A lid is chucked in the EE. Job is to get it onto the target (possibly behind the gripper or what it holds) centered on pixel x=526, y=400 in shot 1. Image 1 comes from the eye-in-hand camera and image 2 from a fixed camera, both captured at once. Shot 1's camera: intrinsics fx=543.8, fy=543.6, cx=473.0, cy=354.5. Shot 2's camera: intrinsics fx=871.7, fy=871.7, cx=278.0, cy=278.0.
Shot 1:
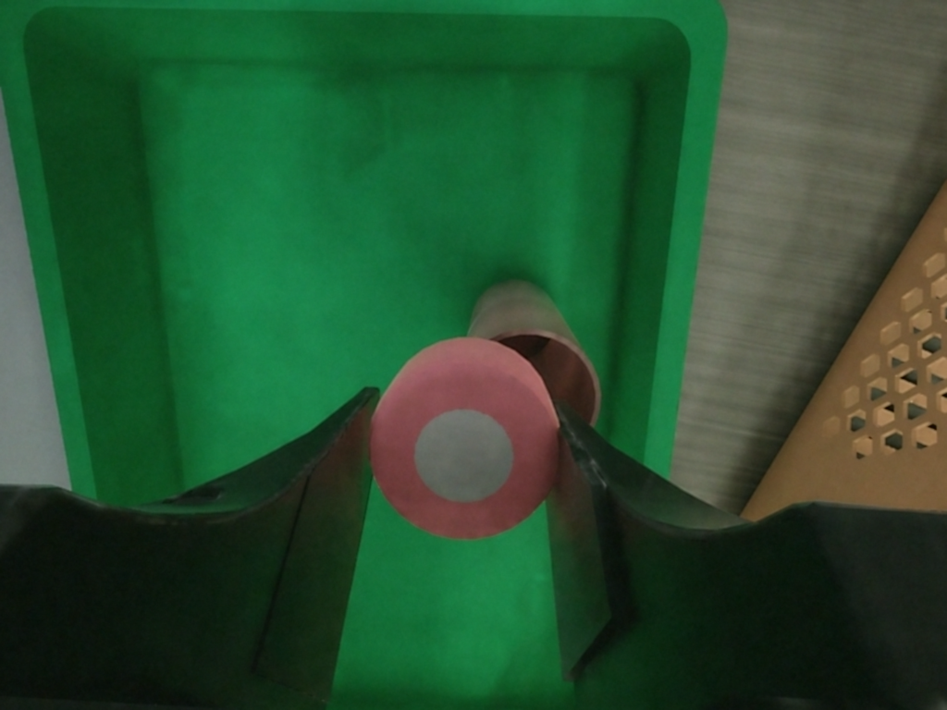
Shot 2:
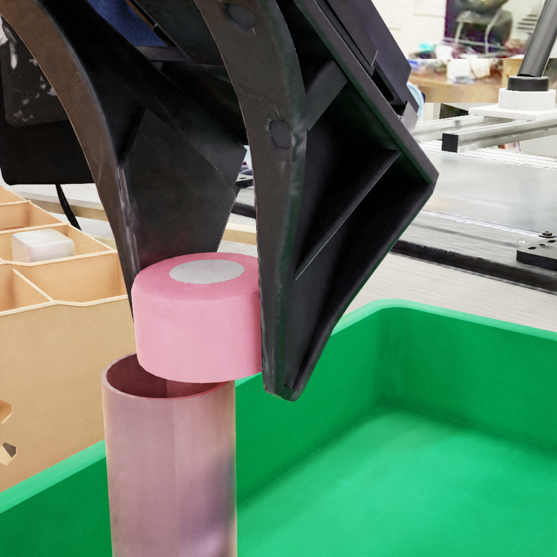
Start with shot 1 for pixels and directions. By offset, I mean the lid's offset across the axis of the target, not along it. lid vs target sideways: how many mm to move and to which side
16.0 mm, right
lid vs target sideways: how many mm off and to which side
16.0 mm, left
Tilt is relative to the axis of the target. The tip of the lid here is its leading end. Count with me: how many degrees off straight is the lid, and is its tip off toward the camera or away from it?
3 degrees, away from the camera.
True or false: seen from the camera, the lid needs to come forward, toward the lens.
True
